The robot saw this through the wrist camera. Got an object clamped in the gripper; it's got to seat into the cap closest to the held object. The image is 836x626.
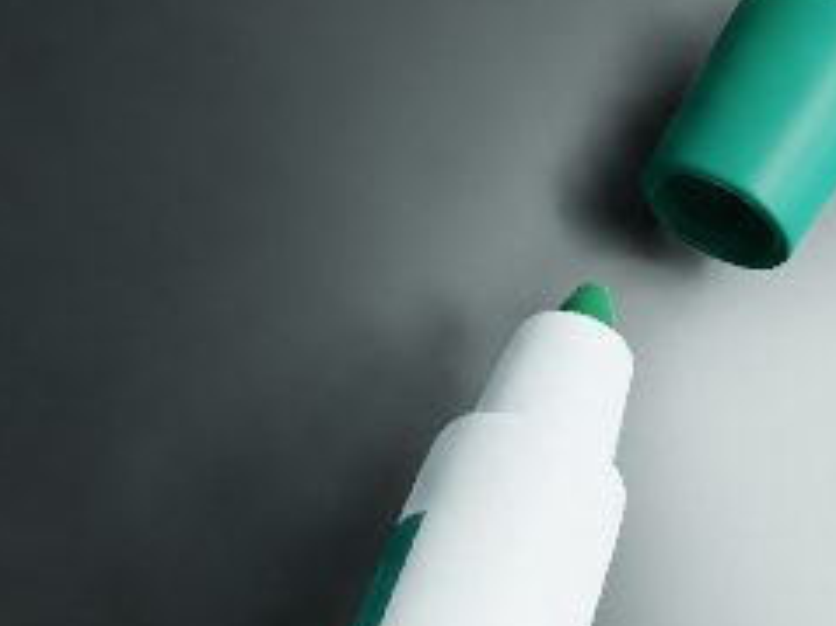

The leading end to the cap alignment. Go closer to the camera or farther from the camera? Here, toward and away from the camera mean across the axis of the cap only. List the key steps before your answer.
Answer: Leading end at [594, 293], cap at [713, 219]
Gap along the axis ≈ 15.5 mm
Pushed straight in, it lands at [683, 164]
Its miss has a component of 29.9 px closer to the camera
Scale that way ≈ 4.88 px/mm
Offset = 29.9 / 4.88 = 6.1 mm
Final answer: Farther
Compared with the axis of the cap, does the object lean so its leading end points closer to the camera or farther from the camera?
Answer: Farther
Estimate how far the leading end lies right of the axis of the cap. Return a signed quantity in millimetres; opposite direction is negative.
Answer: -5.4
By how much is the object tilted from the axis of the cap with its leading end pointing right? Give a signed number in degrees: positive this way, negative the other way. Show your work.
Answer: Leading end at [594, 293]
30 mm back along its center line: [497, 558]
If it were straight, that would be at [414, 555]
The difference has a component of 69.5 px right
At about 11.54 px/mm, that's 69.5 / 11.54 = 6.0 mm
Its rear end leans asin(6.0 / 30) = 12° that way, so its leading end points left
Final answer: -12
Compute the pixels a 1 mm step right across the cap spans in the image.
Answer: 10.1
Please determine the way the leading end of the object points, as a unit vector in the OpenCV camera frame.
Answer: [0.34, -0.82, 0.46]
